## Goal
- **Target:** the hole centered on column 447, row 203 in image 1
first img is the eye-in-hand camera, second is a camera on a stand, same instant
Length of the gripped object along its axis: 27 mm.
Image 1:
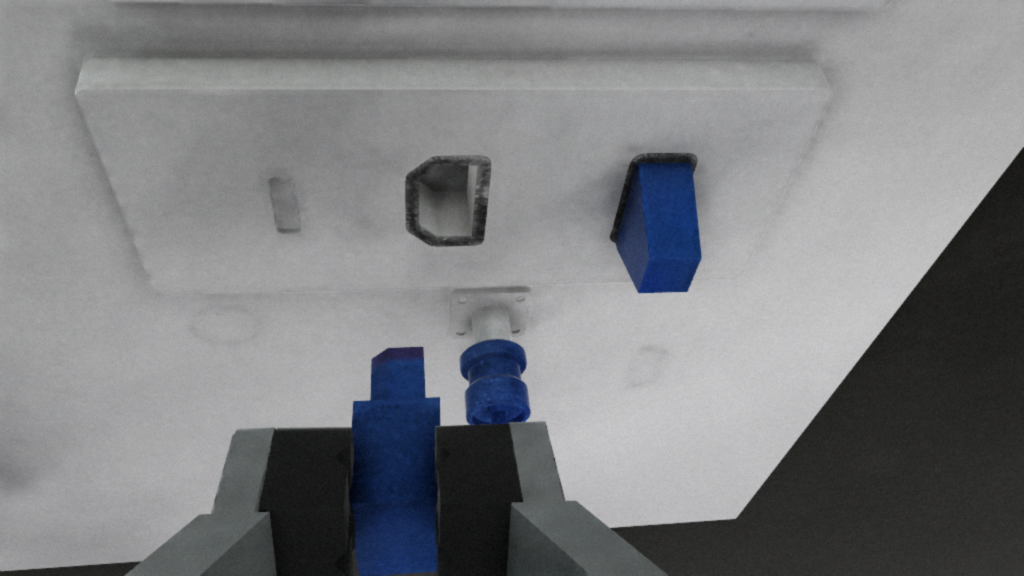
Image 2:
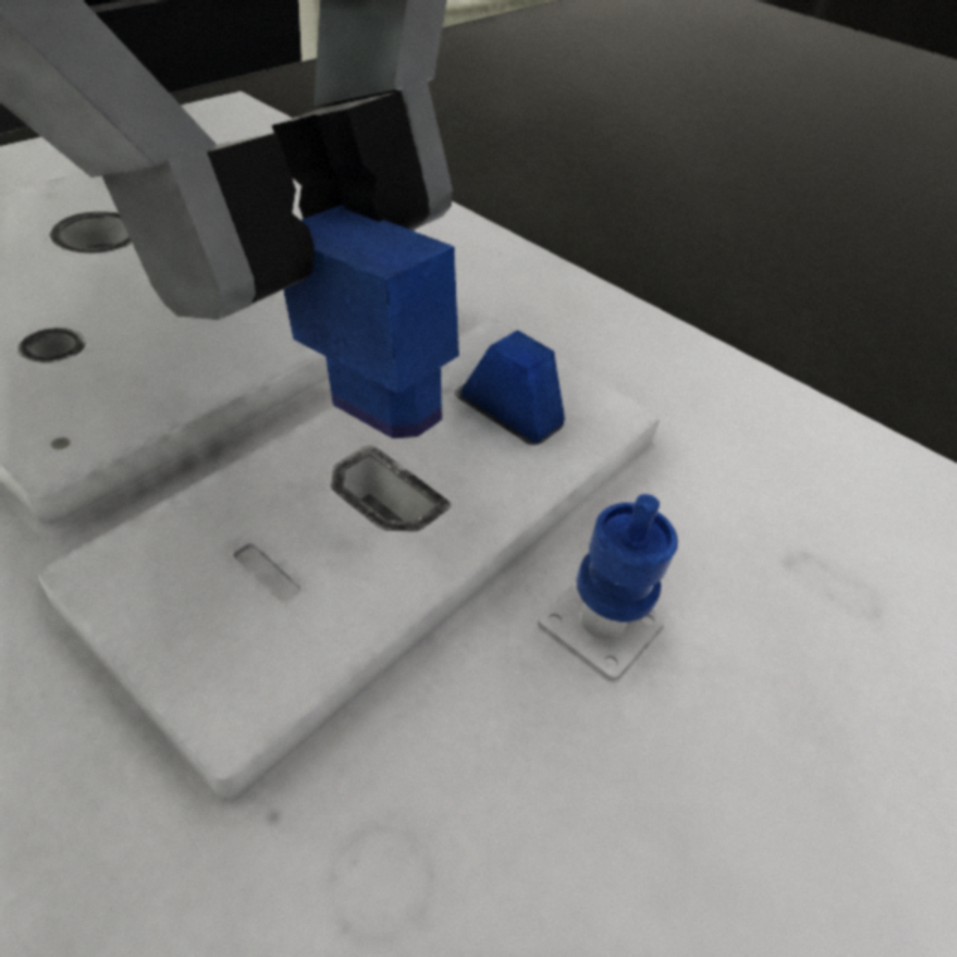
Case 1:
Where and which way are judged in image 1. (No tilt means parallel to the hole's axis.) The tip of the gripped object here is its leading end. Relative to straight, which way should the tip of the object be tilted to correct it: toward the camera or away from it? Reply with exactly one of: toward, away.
toward

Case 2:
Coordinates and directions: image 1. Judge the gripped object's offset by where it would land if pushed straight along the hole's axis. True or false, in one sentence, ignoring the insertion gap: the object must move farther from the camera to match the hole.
False, it must not move farther from the camera.

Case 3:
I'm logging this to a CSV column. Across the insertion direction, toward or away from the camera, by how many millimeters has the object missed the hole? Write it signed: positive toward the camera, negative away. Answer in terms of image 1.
-7.7

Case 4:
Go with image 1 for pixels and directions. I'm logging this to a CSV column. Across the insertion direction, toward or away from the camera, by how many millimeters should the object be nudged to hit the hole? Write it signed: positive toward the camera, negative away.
7.7

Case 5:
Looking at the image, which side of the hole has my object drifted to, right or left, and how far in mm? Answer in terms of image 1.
Left, 9.7 mm
